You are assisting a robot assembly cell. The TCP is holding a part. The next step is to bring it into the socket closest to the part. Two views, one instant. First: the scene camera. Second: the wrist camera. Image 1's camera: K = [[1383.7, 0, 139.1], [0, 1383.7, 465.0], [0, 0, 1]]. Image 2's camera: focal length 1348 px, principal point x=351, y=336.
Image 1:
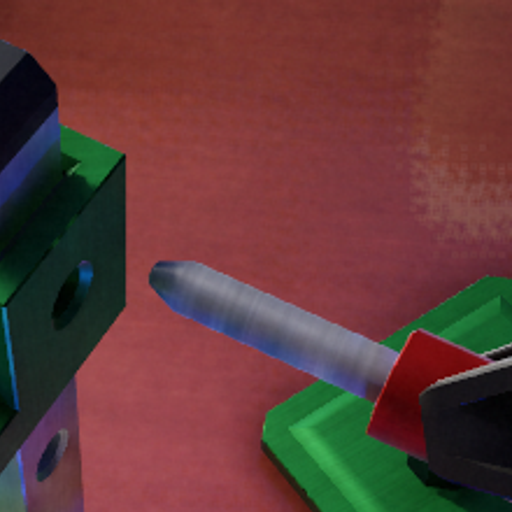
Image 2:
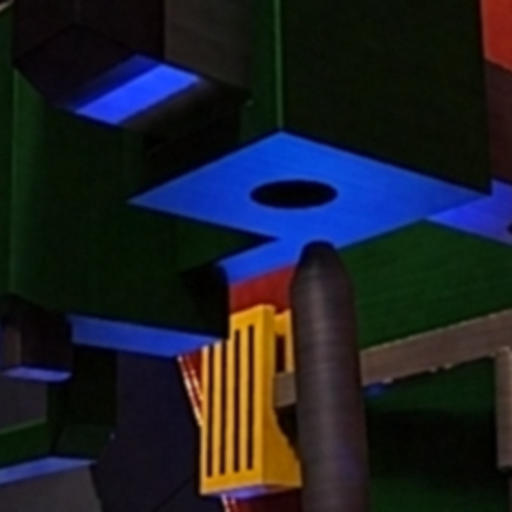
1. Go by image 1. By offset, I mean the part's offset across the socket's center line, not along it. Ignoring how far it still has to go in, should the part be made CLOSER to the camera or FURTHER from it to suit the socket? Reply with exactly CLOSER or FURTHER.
CLOSER
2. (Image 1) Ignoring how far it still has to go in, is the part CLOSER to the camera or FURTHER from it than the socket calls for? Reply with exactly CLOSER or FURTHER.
FURTHER
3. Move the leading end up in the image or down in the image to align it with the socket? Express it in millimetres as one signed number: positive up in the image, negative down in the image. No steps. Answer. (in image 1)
-6.4
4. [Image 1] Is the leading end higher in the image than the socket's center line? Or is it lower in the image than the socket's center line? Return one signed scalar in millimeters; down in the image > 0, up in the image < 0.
-6.4
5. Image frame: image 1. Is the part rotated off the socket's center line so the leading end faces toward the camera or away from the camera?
Toward
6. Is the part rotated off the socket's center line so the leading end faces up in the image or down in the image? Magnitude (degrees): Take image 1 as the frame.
Down, 2 deg
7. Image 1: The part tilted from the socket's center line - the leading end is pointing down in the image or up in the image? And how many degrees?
Down, 2 deg
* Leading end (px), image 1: x=152, y=271
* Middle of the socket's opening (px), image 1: x=70, y=295
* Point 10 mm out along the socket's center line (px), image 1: x=146, y=333
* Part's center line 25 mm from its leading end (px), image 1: x=357, y=364
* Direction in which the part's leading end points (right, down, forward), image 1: [-0.88, -0.43, 0.22]
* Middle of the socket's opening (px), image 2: x=293, y=192
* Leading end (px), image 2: x=318, y=243
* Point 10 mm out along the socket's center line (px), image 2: x=296, y=291
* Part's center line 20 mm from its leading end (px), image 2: x=333, y=458
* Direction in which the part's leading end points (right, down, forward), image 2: [-0.07, -0.97, 0.24]
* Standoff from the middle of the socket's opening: 7.1 mm
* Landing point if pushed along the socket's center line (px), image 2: x=315, y=170
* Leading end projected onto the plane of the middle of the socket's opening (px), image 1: x=98, y=245
